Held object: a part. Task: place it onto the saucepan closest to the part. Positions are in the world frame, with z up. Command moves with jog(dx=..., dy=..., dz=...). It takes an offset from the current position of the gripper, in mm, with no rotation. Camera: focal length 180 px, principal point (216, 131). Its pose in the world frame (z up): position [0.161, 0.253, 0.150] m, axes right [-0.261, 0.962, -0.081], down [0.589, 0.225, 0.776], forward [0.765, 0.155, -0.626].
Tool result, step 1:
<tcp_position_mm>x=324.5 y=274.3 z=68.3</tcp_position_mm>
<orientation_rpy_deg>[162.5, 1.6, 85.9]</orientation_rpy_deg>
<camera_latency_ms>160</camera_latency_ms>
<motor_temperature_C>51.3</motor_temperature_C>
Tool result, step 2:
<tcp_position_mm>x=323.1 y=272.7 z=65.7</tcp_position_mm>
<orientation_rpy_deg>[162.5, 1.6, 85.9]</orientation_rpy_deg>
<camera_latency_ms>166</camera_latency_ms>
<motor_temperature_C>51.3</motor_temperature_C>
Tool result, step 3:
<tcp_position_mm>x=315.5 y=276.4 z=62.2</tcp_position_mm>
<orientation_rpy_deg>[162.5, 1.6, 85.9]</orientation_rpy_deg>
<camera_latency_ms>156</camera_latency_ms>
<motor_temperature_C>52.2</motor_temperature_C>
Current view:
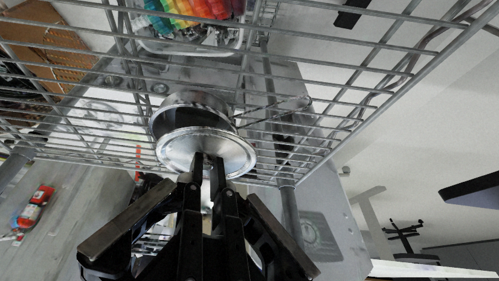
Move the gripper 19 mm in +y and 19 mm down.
jog(dx=0.0, dy=19.0, dz=-19.0)
